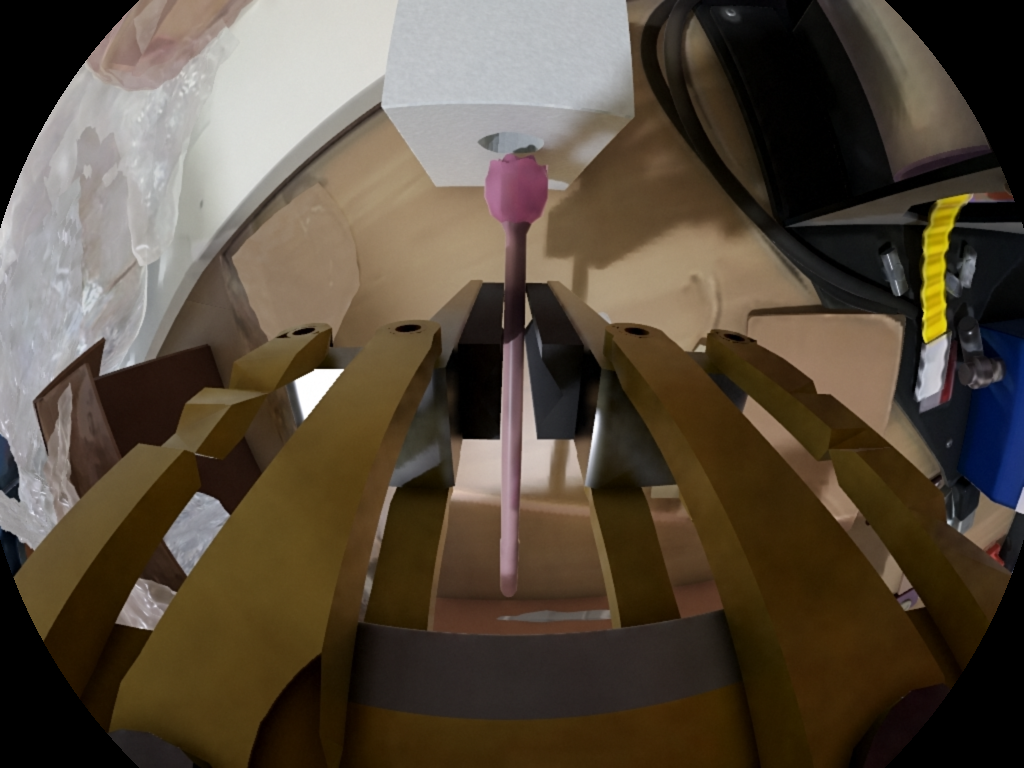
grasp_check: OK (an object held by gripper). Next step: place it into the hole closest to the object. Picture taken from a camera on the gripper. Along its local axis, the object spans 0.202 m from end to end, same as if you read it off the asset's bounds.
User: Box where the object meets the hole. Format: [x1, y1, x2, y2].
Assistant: [350, 60, 660, 370]
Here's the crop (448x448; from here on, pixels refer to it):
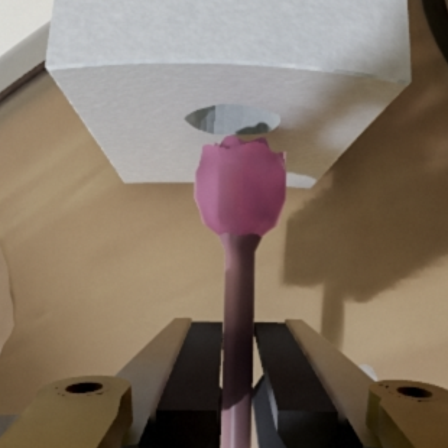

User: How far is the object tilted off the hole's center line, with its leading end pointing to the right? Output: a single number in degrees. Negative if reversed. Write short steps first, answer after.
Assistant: Leading end at (242, 141)
50 mm back along its center line: (238, 354)
If it were straight, that would be at (235, 357)
The difference has a component of 2.6 px to the right
At about 4.38 px/mm, that's 2.6 / 4.38 = 0.6 mm
Its tail end leans asin(0.6 / 50) = 1° that way, so its leading end points to the left
Answer: -1

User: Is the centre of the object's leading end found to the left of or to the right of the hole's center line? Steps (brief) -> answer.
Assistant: Leading end at (242, 141), hole at (233, 121)
Gap along the axis ≈ 4.4 mm
Pushed straight in, it lands at (242, 123)
Its miss has a component of 9.7 px to the right
Scale that way ≈ 4.51 px/mm
Offset = 9.7 / 4.51 = 2.2 mm
Answer: right

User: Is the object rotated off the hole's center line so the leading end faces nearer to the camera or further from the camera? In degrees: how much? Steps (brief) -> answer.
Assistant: If it were straight, the object would be seen about 72° from end-on
It's seen about 77° from end-on
Its tail end leans 77 - 72 = 5° further from the camera, so its leading end points nearer to the camera
Answer: 5° nearer

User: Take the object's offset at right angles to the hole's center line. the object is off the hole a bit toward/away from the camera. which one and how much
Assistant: away, 1.6 mm

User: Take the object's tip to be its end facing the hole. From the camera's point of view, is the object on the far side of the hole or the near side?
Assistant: The far side
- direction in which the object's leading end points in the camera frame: [0.02, -0.93, -0.38]
